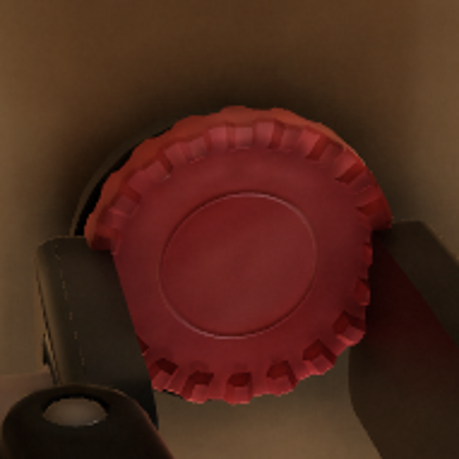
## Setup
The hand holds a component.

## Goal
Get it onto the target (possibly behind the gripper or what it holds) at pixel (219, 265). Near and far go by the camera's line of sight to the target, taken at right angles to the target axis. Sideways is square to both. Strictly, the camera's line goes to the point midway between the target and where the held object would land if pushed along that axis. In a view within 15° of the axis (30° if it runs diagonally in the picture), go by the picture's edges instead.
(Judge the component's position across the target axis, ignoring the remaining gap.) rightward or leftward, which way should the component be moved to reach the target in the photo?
leftward
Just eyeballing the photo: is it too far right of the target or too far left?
It's too far right.
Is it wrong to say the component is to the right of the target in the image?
No
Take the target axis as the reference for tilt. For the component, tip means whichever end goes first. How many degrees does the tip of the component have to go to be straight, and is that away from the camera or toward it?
9°, away from the camera
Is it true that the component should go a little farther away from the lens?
Yes
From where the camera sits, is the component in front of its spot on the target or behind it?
in front
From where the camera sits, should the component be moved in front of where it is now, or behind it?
behind
